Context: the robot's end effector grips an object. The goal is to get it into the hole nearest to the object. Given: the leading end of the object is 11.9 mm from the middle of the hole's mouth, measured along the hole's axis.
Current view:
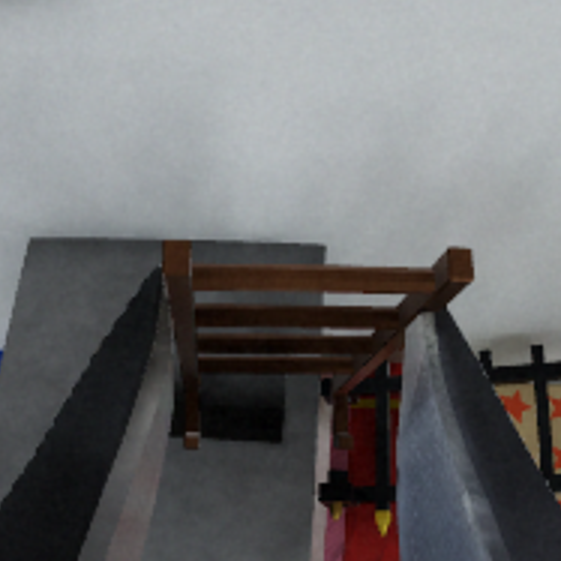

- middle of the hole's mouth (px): [206, 401]
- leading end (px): [266, 413]
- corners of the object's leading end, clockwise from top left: [185, 377], [344, 378], [346, 448], [185, 448]
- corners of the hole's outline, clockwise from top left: [134, 361], [287, 368], [282, 443], [124, 433]
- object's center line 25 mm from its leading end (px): [276, 394]
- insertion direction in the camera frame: [0.06, 0.37, 0.93]
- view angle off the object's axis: 9°
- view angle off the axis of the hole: 21°
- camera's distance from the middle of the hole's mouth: 17.2 cm
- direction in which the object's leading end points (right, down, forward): [-0.05, 0.17, 0.98]
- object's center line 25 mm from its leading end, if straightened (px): [260, 367]
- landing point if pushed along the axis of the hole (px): [268, 430]
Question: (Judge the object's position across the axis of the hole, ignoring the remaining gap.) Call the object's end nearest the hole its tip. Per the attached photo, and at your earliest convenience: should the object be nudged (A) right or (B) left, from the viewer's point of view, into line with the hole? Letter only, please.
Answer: B
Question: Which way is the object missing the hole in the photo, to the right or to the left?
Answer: It's missing it to the right.
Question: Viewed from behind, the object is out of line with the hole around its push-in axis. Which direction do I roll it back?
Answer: Clockwise
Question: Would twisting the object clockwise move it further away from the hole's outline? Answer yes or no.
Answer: No
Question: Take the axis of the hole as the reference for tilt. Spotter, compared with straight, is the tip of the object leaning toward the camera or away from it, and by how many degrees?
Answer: Away from the camera, 13°
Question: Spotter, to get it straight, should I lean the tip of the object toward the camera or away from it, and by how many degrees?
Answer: Toward the camera, 13°
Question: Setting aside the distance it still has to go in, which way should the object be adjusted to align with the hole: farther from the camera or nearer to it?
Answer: Farther
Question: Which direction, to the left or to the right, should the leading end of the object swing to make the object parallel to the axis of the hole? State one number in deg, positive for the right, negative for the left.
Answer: 4
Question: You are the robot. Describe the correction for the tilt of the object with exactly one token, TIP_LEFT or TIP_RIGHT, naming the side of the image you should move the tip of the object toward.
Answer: TIP_RIGHT
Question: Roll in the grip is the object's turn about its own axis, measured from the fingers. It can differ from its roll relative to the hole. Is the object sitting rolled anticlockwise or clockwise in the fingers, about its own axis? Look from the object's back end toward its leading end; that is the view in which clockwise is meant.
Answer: anticlockwise
